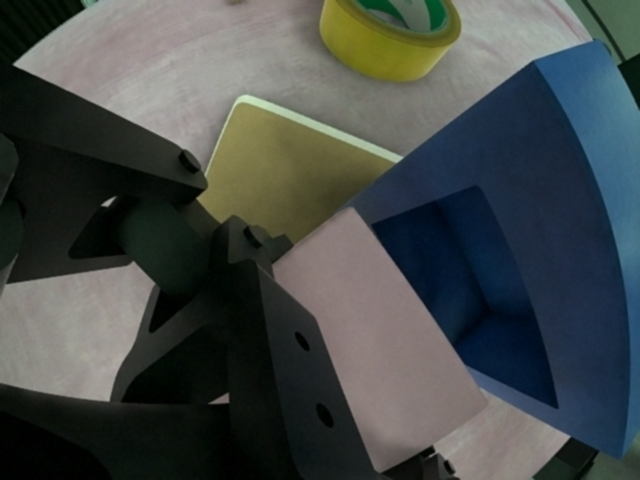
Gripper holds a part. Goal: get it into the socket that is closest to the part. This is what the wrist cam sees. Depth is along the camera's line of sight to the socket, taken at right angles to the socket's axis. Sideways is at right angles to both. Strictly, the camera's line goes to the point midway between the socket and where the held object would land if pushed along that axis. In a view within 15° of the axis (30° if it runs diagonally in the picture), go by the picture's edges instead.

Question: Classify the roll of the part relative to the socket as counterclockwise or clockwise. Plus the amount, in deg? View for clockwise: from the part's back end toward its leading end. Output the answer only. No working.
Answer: Clockwise, 1°
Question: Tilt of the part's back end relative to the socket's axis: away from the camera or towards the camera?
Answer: Away
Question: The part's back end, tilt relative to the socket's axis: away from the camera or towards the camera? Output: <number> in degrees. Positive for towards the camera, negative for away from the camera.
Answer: -14
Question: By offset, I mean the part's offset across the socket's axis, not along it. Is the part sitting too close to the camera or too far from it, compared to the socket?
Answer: Too far
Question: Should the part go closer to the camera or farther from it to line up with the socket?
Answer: Closer
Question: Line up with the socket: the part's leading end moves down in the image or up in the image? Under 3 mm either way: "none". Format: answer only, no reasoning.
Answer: Down
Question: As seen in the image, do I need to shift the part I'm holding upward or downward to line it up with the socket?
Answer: downward
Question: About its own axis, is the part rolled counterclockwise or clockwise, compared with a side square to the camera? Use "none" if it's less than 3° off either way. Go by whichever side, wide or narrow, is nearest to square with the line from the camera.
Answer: Clockwise
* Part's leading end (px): [403, 291]
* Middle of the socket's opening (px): [457, 305]
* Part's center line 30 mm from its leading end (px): [332, 342]
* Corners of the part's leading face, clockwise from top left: [338, 211], [351, 204], [491, 406], [423, 327]
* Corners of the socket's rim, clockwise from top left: [370, 223], [478, 183], [559, 410], [444, 353]
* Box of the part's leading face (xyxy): [338, 204, 491, 406]
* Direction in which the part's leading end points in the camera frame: [0.79, -0.61, -0.06]
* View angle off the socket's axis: 66°
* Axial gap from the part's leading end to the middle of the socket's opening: 0.0111 m
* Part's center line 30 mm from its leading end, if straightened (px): [330, 343]
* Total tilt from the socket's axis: 14°
